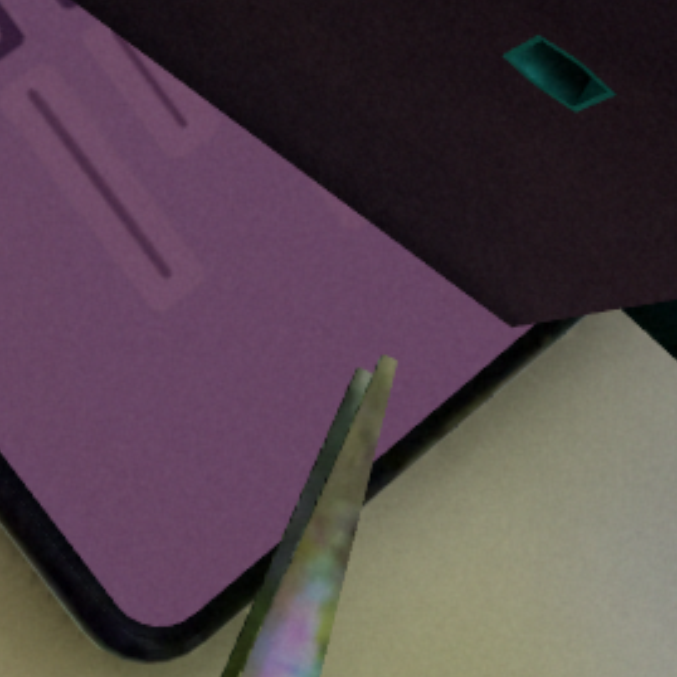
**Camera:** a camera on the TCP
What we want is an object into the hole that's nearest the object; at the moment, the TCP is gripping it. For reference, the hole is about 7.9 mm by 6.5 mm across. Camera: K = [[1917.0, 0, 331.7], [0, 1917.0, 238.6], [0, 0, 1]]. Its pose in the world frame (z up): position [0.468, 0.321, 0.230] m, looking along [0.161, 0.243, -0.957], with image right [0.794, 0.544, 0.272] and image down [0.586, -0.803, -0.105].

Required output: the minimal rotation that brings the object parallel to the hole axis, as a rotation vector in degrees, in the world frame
[9, 0, -12]

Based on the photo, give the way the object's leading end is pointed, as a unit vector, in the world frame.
[-0.21, 0.97, -0.16]

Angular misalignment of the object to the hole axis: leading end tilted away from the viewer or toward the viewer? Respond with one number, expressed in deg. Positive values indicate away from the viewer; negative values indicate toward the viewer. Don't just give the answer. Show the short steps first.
If it were straight, the object would be seen about 78° from end-on
It's seen about 72° from end-on
Its rear end leans 78 - 72 = 6° toward the viewer, so its leading end points away from the viewer
Answer: 6

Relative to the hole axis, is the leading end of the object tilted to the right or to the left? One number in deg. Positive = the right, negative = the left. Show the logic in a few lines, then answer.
Leading end at (377, 363)
20 mm back along its center line: (295, 604)
If it were straight, that would be at (236, 578)
The difference has a component of 63.0 px to the right
At about 13.24 px/mm, that's 63.0 / 13.24 = 4.8 mm
Its rear end leans asin(4.8 / 20) = 14° that way, so its leading end points to the left
Answer: -14

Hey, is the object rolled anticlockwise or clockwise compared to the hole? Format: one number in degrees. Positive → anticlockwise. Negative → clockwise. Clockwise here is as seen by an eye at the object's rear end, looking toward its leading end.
0

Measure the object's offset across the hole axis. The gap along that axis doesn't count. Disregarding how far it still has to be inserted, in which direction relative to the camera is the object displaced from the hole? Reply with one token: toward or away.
away

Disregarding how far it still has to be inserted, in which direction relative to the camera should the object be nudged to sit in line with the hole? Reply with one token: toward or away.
toward

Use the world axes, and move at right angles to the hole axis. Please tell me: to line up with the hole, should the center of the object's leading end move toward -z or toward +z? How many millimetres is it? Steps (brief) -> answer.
Move to the right ≈ -0.6 mm, along [0.98, 0.00, 0.22]
Move away from the viewer ≈ -8.4 mm, along [0.22, 0.00, -0.98]
z: -0.6 × 0.22 + -8.4 × -0.98 = 8.1 mm
Answer: 8.1 mm +z

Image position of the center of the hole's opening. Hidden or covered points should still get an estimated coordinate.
(558, 74)

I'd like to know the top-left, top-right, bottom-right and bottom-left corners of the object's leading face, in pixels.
(354, 367), (383, 352), (400, 359), (370, 374)

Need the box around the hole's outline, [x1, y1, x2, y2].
[509, 40, 607, 106]

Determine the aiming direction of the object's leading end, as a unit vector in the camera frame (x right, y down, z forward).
[0.32, -0.88, 0.35]

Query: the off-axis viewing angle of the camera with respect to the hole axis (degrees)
68

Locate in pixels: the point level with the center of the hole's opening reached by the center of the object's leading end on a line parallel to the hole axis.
(543, 110)
